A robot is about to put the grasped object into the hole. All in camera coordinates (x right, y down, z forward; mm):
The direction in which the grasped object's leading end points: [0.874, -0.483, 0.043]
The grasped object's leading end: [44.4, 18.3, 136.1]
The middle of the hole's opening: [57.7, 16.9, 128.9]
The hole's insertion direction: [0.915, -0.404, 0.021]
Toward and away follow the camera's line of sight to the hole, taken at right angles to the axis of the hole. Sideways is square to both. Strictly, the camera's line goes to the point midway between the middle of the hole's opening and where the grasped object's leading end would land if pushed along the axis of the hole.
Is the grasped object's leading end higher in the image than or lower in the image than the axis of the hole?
Higher

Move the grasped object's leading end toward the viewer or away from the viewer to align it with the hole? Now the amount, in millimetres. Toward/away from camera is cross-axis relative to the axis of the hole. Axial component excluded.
6.1 mm toward

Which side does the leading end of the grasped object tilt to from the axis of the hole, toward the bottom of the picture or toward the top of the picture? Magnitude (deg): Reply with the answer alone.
5° up
